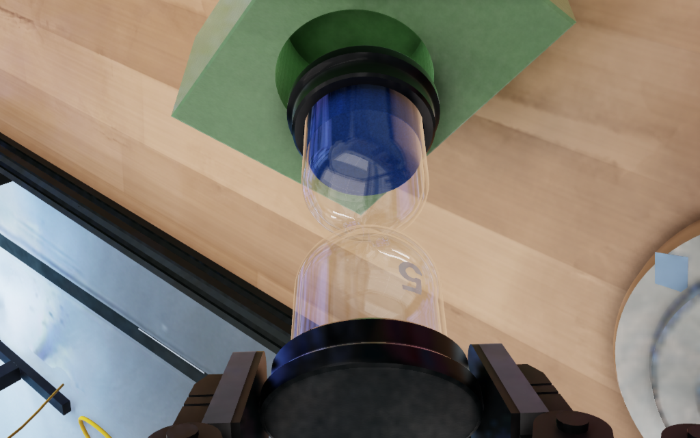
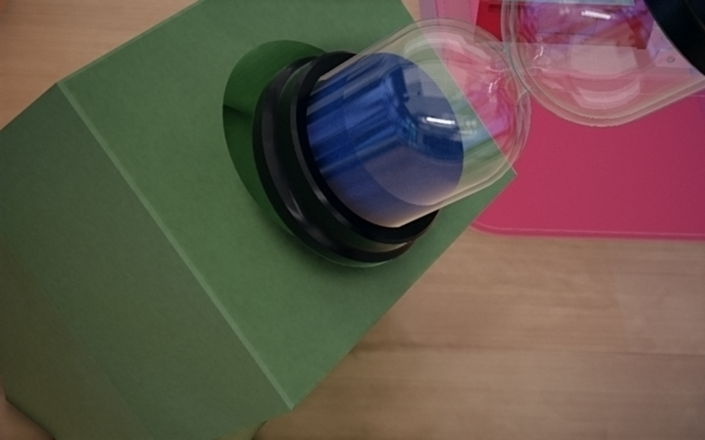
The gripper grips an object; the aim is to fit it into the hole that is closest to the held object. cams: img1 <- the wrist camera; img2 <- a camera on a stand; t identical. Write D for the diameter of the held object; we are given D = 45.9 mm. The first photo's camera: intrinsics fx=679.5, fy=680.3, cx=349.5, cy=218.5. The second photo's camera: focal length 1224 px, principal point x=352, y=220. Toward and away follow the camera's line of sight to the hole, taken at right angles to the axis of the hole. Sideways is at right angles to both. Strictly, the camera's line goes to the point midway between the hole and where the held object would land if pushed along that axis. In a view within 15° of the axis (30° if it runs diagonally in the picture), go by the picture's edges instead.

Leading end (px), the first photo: x=363, y=108
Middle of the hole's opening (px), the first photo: x=354, y=81
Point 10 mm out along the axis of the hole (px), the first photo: x=354, y=101
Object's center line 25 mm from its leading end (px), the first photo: x=364, y=164
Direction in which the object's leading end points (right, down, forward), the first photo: [0.00, -0.74, 0.67]
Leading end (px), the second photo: x=337, y=164
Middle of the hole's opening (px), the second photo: x=315, y=142
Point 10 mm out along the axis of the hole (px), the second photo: x=345, y=124
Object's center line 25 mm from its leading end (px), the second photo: x=419, y=120
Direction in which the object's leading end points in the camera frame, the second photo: [-0.65, 0.31, 0.69]
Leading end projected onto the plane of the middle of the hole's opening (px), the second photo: x=322, y=172
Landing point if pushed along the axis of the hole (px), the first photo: x=363, y=98

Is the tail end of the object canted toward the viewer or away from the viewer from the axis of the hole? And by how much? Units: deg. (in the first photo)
Away, 0.3°
